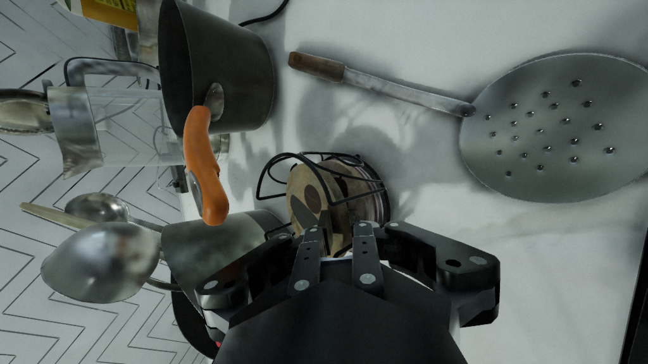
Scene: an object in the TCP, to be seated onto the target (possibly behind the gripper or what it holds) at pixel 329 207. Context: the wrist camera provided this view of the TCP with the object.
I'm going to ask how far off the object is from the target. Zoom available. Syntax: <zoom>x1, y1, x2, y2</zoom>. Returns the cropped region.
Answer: <zoom>240, 150, 390, 300</zoom>
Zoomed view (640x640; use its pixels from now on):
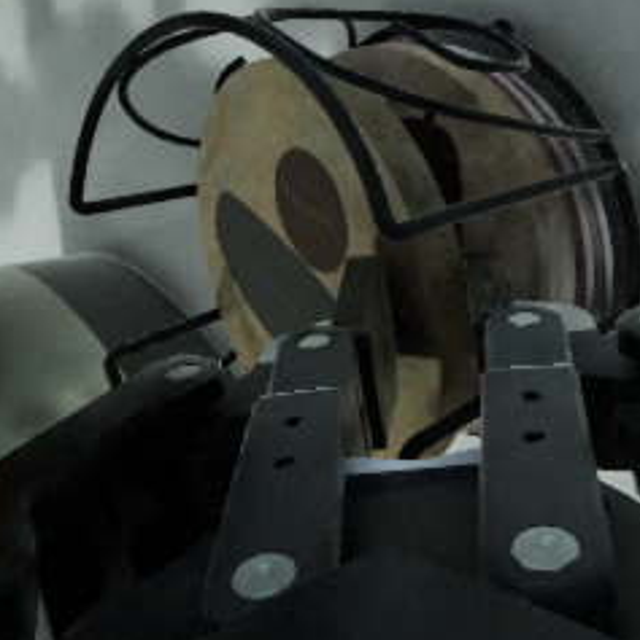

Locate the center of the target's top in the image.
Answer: (384, 243)

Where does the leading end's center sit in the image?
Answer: (331, 263)

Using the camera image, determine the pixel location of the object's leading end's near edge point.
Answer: (457, 222)

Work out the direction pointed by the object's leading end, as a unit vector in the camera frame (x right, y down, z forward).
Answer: [0.81, -0.20, 0.56]

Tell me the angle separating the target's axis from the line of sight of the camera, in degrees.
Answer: 47 degrees

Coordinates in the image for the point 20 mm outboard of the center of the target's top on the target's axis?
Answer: (324, 263)

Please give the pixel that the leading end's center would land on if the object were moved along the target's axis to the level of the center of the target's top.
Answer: (384, 246)

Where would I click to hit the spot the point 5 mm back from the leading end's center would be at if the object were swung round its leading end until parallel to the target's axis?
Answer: (315, 269)

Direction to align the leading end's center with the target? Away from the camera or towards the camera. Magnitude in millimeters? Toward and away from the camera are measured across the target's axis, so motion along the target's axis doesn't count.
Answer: towards, 0.2 mm

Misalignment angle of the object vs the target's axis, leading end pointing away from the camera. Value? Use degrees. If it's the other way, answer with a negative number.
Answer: -9

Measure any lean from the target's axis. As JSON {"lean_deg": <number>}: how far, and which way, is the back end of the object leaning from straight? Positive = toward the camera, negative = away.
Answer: {"lean_deg": -9}

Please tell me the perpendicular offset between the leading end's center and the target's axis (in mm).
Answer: 0.7 mm
